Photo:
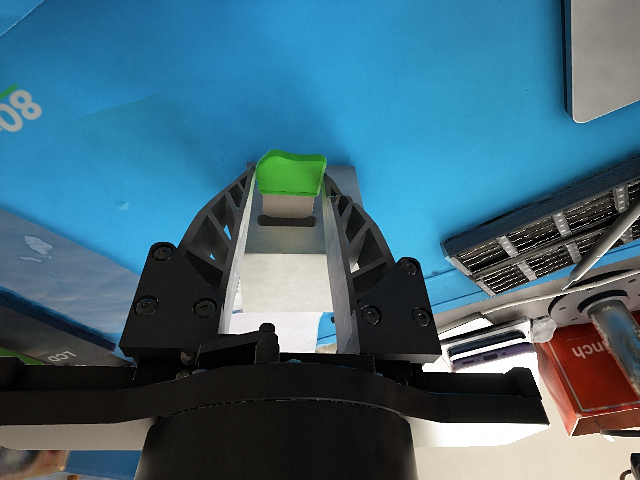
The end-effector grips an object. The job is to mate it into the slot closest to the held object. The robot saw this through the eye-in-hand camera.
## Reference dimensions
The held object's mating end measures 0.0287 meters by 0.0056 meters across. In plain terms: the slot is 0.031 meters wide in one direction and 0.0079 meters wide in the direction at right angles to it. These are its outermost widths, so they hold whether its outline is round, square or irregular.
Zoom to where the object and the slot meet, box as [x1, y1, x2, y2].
[200, 80, 370, 250]
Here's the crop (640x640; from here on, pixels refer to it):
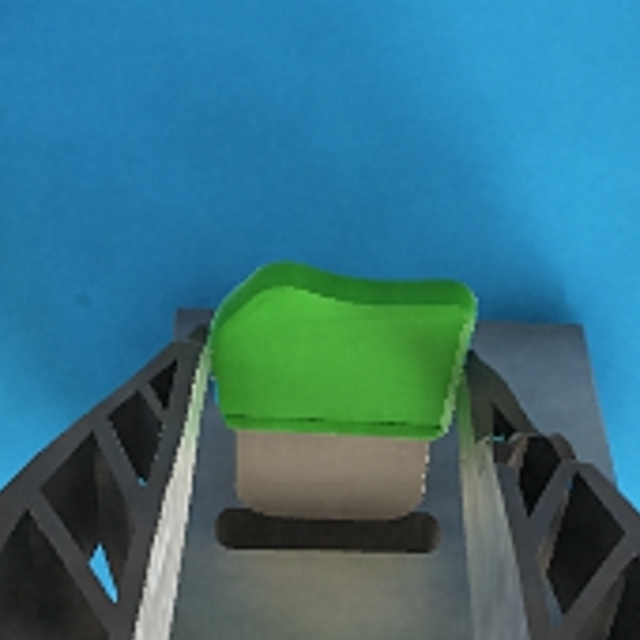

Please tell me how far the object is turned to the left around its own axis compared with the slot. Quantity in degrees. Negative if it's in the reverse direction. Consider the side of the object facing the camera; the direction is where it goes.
+1
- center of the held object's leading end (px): [328, 518]
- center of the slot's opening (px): [328, 530]

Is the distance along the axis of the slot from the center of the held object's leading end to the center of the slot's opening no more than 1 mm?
yes
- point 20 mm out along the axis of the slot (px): [335, 419]
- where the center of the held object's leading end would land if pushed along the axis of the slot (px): [328, 521]

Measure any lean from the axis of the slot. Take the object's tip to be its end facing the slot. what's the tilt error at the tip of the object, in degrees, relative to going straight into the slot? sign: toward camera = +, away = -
-13°

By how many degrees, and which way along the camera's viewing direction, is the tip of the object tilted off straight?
13° away from the camera
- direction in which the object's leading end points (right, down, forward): [-0.11, 0.49, 0.87]
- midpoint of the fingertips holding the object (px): [336, 353]

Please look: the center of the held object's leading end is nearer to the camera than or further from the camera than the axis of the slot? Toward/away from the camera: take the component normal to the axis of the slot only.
further
